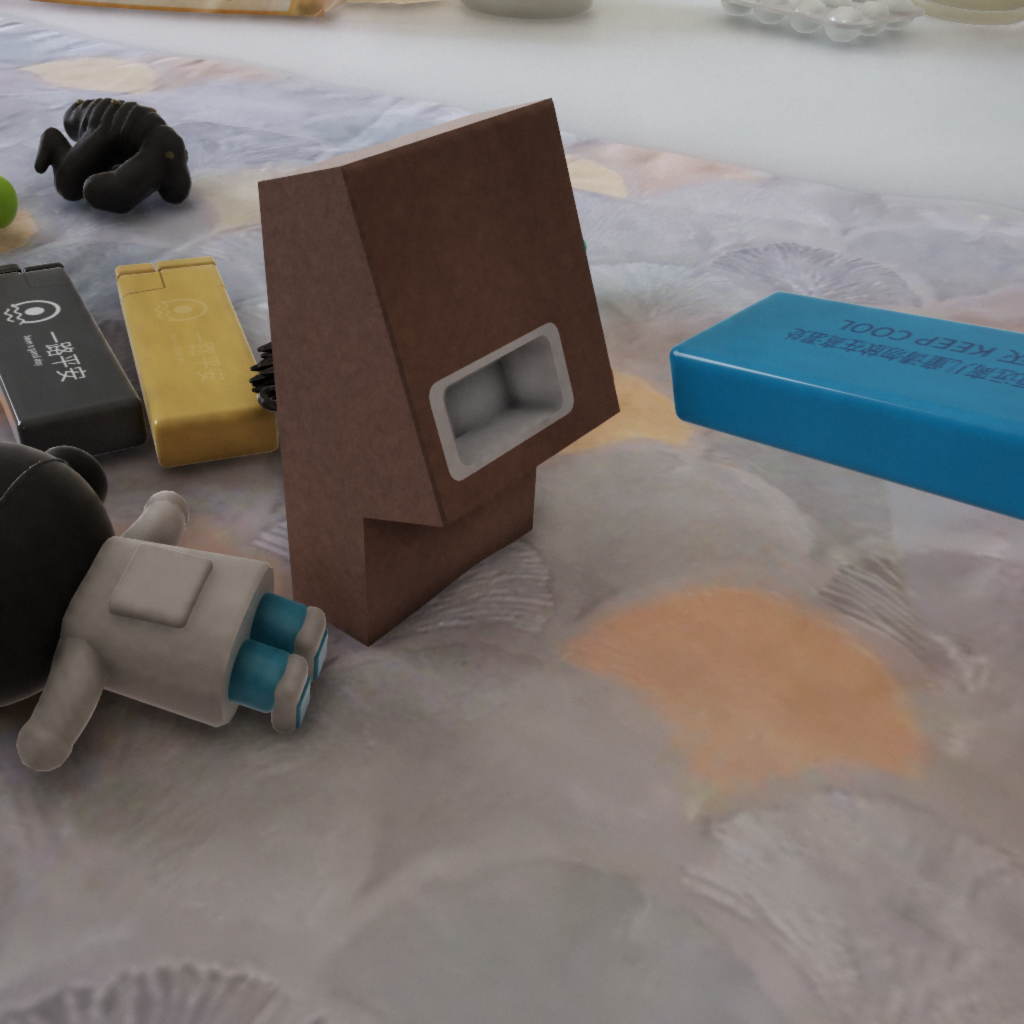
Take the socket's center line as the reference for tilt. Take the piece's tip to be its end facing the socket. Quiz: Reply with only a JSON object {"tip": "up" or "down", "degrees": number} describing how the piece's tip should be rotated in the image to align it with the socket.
{"tip": "down", "degrees": 11}

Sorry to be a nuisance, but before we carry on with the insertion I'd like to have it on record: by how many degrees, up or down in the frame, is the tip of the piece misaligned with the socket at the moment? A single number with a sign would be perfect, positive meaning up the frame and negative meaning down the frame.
+11°

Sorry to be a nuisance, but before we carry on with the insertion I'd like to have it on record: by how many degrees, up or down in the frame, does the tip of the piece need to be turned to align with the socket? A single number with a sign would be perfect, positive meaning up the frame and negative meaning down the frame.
-11°

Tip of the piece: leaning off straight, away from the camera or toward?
Away

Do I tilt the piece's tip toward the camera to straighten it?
Yes.

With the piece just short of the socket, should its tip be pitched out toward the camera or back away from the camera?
Out toward the camera

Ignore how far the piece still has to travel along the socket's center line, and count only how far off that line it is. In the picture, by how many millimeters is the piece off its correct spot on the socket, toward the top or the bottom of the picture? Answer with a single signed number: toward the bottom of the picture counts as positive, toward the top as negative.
-6.4 mm

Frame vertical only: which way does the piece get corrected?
Toward the bottom

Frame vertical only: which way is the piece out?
Toward the top

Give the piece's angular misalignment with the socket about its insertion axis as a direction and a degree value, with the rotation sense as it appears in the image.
anticlockwise 3 deg

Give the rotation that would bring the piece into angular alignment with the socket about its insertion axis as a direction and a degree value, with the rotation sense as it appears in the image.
clockwise 3 deg

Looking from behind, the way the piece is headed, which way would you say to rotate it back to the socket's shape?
Clockwise.

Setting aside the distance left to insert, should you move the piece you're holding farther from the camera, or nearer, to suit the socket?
Nearer
